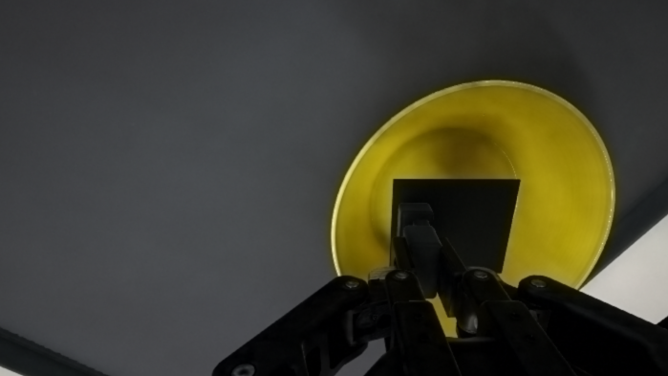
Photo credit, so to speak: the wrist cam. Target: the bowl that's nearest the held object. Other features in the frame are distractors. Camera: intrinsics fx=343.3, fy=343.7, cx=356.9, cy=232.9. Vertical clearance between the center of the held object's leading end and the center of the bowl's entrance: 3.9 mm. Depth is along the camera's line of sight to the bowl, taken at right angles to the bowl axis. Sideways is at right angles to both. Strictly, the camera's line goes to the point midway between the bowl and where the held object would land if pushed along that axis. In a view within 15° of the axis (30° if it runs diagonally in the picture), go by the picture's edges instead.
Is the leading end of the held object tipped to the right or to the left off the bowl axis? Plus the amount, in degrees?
Right, 4°
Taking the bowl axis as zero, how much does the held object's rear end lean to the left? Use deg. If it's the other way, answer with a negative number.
4
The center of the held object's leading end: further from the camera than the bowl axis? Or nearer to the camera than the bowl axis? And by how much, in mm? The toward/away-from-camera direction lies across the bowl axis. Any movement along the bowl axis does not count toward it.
Nearer, 18 mm
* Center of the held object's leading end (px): (450, 228)
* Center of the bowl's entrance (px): (474, 236)
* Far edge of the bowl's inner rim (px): (543, 316)
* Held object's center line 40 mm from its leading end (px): (469, 261)
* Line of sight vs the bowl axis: 32°
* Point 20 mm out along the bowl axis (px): (487, 250)
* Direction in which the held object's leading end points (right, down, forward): [0.01, -0.42, 0.91]
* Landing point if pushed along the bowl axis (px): (448, 225)
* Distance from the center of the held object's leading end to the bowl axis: 19 mm
